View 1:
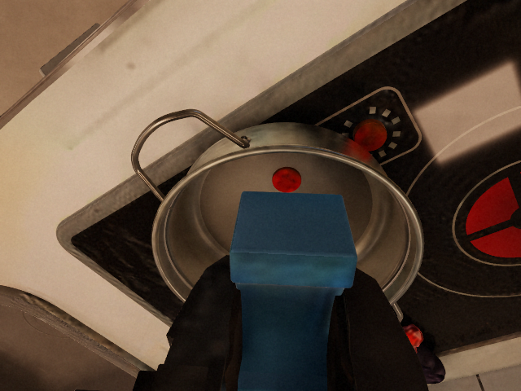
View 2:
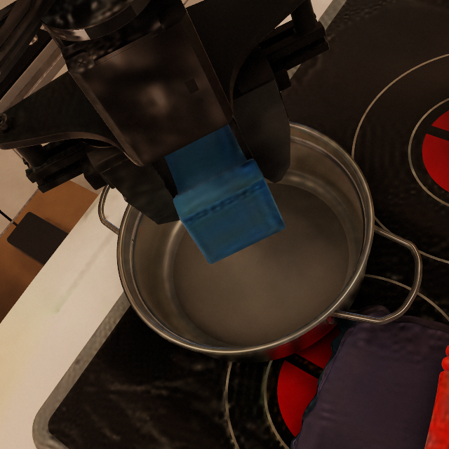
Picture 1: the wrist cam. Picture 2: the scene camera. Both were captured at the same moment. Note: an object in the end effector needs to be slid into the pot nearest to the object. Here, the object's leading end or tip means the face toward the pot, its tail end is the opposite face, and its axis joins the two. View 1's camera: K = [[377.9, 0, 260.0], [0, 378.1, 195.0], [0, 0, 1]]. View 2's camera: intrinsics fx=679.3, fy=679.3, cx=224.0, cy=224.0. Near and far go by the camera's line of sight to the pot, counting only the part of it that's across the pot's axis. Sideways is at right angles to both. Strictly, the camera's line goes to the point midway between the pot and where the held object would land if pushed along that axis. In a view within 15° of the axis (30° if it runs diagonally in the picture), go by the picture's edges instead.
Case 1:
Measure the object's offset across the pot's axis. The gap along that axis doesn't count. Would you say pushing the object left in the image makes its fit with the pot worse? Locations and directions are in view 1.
No
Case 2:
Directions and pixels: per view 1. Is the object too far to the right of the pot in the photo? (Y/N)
Y
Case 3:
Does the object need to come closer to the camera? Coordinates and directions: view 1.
No.
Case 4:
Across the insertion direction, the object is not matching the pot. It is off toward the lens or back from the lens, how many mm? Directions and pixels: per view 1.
Toward the lens, 10.1 mm.
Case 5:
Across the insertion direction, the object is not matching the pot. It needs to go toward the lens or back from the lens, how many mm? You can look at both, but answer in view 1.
Back from the lens, 10.1 mm.
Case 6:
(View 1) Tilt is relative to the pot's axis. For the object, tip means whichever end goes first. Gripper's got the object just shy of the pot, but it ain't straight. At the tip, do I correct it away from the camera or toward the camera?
Toward
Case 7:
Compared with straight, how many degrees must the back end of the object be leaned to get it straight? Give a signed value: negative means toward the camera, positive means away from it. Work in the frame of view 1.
+6.4°
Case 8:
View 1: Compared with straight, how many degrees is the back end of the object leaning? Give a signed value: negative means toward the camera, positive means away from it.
-6.4°
